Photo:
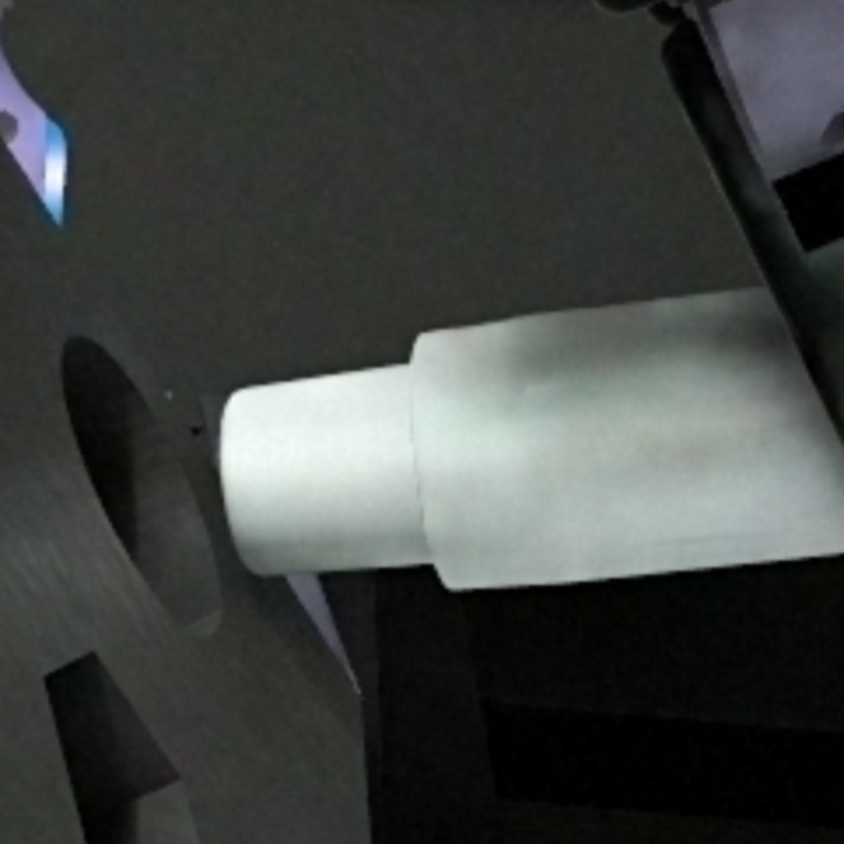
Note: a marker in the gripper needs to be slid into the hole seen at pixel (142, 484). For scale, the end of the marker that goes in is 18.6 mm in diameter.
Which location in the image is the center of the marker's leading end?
[239, 484]
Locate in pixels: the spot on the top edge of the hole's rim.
[73, 334]
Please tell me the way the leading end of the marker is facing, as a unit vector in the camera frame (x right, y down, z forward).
[-0.97, 0.12, 0.23]
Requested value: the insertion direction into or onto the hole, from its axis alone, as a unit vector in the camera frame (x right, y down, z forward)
[-0.88, 0.41, 0.25]
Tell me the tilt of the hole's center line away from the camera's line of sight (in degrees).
74 deg
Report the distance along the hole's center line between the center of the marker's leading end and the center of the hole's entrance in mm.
2.2 mm
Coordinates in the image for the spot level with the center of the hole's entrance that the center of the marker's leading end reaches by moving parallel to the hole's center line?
[211, 496]
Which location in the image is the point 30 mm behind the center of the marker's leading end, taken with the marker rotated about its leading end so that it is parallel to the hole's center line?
[627, 304]
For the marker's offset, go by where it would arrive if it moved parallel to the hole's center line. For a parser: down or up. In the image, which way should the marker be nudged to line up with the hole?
up
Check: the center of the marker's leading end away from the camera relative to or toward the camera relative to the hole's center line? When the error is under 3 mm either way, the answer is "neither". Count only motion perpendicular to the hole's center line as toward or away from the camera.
away
